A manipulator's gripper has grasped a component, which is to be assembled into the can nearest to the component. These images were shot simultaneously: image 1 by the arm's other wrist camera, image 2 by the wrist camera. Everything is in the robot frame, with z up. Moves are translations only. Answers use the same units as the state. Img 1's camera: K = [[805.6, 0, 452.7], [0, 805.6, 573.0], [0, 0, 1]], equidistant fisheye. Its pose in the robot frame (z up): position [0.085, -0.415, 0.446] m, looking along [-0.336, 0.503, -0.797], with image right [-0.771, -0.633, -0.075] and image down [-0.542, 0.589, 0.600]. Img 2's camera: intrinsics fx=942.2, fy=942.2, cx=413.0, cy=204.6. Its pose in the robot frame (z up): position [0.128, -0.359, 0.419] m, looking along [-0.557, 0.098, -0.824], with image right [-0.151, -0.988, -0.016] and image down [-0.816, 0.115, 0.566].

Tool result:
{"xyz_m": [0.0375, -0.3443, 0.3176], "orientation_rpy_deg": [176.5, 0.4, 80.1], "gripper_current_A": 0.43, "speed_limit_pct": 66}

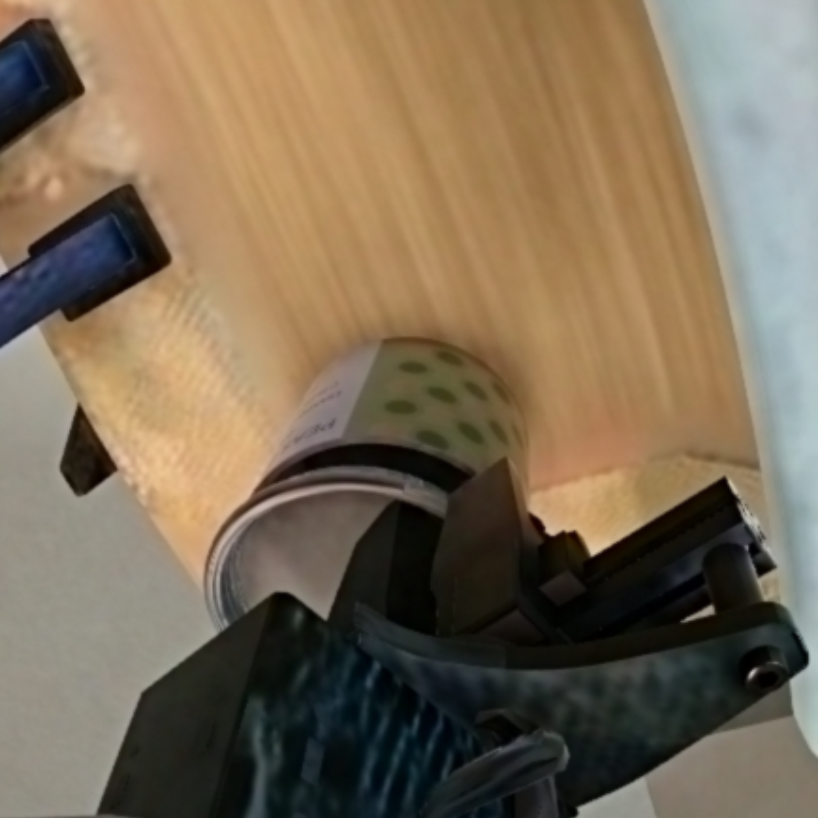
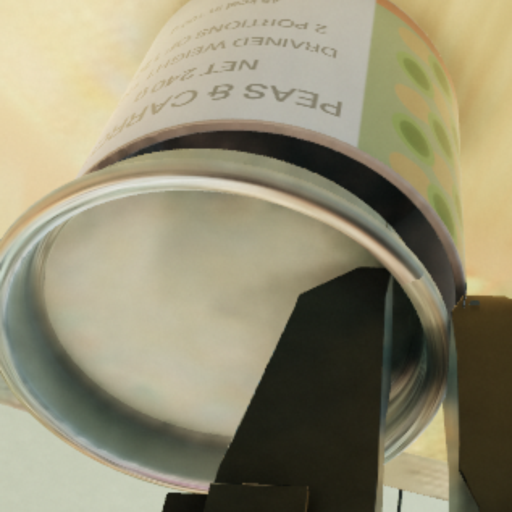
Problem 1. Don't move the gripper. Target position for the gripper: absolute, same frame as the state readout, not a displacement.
[0.0375, -0.3443, 0.3176]
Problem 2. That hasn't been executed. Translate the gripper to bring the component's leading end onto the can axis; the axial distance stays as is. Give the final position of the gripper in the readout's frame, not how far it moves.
[0.0360, -0.3475, 0.3176]
